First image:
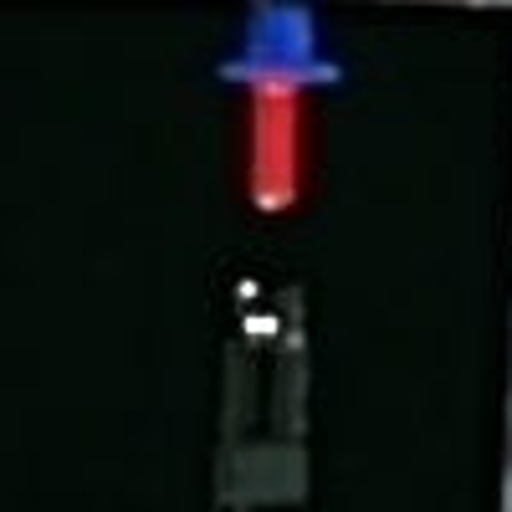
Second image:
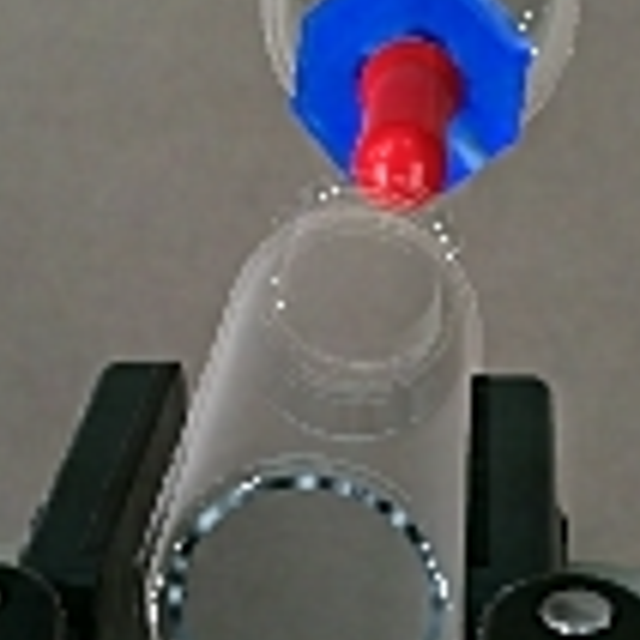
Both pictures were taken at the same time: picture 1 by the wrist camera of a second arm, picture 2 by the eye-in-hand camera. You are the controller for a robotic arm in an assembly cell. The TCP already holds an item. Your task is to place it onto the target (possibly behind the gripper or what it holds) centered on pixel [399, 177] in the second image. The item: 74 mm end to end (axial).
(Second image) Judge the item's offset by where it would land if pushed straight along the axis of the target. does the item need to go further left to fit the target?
no
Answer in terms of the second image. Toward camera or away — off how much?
1.8 mm away from the camera.
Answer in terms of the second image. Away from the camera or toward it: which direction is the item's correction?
Toward the camera.
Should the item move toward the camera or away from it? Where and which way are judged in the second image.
toward
